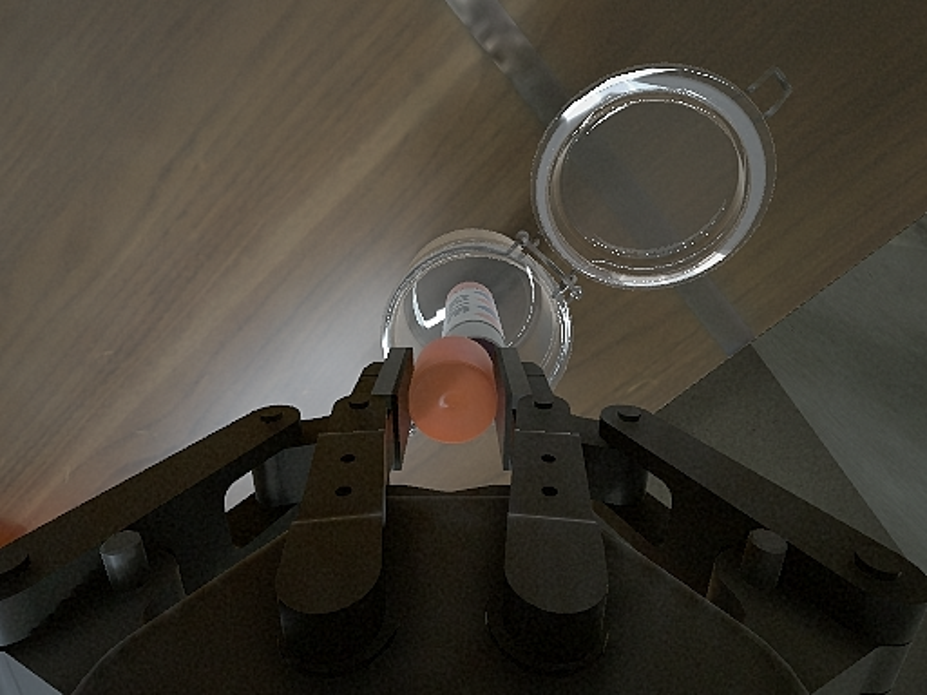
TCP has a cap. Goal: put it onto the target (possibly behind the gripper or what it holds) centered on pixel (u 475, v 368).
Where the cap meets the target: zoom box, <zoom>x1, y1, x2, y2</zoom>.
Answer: <zoom>370, 240, 560, 430</zoom>
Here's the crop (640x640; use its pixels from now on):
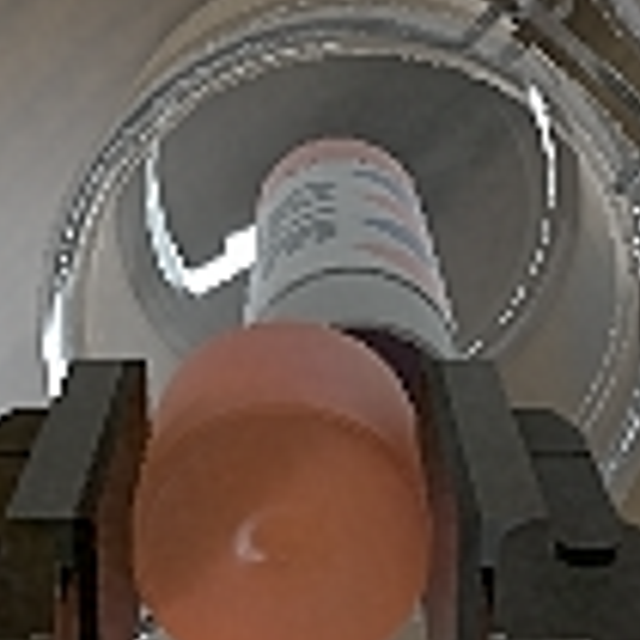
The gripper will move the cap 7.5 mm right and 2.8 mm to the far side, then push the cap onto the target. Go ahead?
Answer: Yes. It's already straight, so go ahead.
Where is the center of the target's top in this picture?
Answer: [355, 429]
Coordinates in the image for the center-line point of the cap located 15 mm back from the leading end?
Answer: [282, 507]
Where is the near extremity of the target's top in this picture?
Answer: [353, 318]
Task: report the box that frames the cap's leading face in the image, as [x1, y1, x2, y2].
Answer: [151, 319, 418, 568]
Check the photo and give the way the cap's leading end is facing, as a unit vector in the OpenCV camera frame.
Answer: [-0.01, -0.32, 0.95]
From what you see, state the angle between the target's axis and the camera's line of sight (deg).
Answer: 21.1
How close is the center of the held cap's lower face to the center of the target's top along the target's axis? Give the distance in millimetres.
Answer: 11.6 mm
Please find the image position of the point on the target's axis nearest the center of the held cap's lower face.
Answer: [359, 470]
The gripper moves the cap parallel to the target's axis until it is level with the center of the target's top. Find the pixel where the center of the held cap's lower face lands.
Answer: [285, 407]
